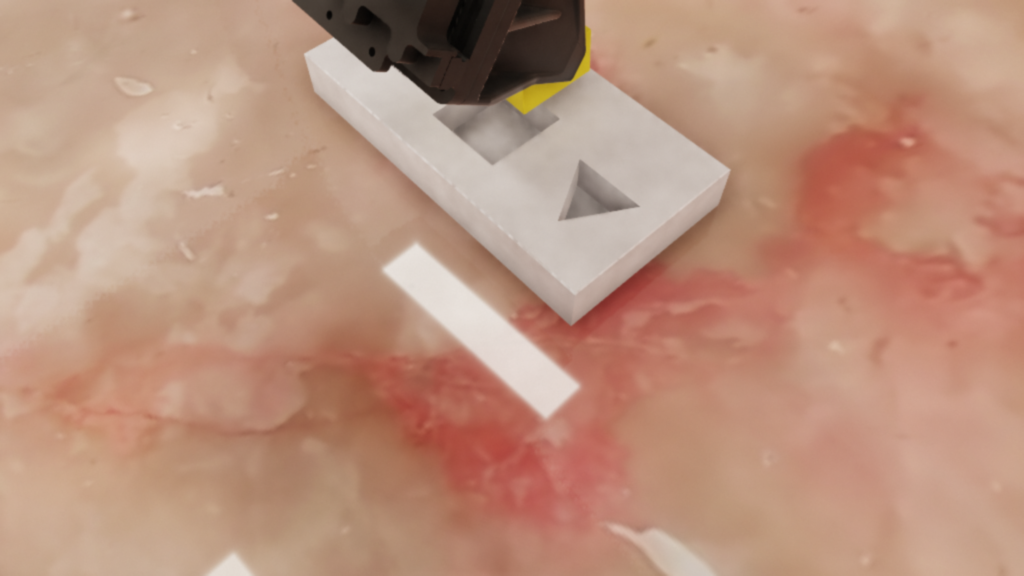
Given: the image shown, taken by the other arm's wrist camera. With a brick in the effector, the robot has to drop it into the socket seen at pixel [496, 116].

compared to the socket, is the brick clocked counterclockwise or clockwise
clockwise
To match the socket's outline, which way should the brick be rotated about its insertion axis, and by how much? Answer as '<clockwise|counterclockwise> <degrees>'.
counterclockwise 3
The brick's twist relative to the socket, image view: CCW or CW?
CW
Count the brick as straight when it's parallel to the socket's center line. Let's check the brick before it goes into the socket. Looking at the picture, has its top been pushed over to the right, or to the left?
Left
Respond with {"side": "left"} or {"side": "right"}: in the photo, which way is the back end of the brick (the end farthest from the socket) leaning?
{"side": "left"}
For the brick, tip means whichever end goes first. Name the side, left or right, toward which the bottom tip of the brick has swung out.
right
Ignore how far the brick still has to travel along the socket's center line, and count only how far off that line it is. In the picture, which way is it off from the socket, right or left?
right
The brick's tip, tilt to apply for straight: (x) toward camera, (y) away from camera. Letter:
x
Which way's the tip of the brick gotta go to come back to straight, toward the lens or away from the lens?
Toward
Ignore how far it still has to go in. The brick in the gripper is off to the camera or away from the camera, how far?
Away from the camera, 15.5 mm.
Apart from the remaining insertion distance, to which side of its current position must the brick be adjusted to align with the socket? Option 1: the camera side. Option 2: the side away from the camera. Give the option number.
1
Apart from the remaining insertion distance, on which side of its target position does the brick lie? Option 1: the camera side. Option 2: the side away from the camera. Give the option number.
2
